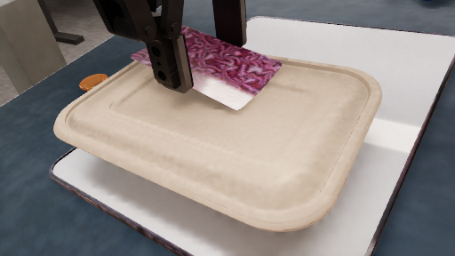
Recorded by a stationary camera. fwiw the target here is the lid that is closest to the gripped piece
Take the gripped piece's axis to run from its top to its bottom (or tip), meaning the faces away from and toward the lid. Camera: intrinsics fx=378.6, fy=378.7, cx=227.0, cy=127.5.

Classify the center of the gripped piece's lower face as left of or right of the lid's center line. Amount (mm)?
3.9 mm right
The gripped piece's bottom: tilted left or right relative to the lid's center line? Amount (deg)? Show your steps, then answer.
Bottom at [207, 63]
10 mm back along its center line: [208, 50]
If it were straight, that would be at [205, 50]
The difference has a component of 2.8 px right
At about 1.51 px/mm, that's 2.8 / 1.51 = 1.9 mm
Its top leans asin(1.9 / 10) = 11° that way, so its bottom points left
Answer: 11° left
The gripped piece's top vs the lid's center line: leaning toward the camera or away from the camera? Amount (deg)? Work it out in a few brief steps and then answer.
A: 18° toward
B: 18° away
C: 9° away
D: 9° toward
Bottom at [207, 63]
10 mm back along its center line: [208, 50]
If it were straight, that would be at [205, 50]
The difference has a component of 1.0 px toward the camera
At about 0.65 px/mm, that's 1.0 / 0.65 = 1.5 mm
Its top leans asin(1.5 / 10) = 9° that way, so its bottom points away from the camera
Answer: D
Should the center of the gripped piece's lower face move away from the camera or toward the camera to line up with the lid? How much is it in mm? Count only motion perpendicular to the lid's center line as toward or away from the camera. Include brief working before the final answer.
Bottom at [207, 63], lid at [210, 102]
Gap along the axis ≈ 11.0 mm
Pushed straight on, it lands at [211, 77]
Its miss has a component of 24.1 px away from the camera
Scale that way ≈ 0.77 px/mm
Offset = 24.1 / 0.77 = 31.3 mm
Answer: 31.3 mm toward
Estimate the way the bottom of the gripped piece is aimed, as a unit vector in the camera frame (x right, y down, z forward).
[-0.05, 0.71, 0.71]
